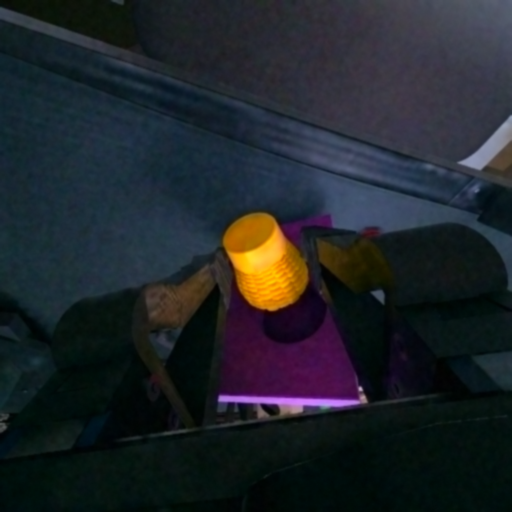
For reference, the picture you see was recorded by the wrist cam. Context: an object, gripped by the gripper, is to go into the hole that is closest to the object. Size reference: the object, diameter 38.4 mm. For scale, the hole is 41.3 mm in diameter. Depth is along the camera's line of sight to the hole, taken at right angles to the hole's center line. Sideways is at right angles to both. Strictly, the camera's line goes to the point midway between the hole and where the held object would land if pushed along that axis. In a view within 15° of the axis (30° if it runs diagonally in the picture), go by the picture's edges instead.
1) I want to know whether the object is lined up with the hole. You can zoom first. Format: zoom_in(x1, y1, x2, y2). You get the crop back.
zoom_in(200, 170, 410, 380)
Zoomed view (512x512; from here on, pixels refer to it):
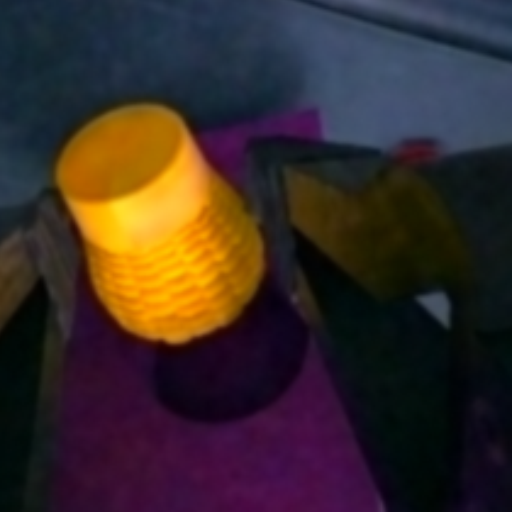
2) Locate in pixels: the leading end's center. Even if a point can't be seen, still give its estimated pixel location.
[183, 270]
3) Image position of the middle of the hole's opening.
[218, 335]
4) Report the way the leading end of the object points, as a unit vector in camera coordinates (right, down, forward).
[0.36, 0.64, 0.68]
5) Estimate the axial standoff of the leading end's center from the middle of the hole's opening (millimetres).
14
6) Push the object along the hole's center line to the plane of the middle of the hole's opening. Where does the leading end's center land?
[200, 301]
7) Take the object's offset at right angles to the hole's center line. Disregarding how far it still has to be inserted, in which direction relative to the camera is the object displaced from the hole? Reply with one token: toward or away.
away
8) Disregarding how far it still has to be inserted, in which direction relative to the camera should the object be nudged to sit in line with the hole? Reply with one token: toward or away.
toward
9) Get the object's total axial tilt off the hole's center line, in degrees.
1
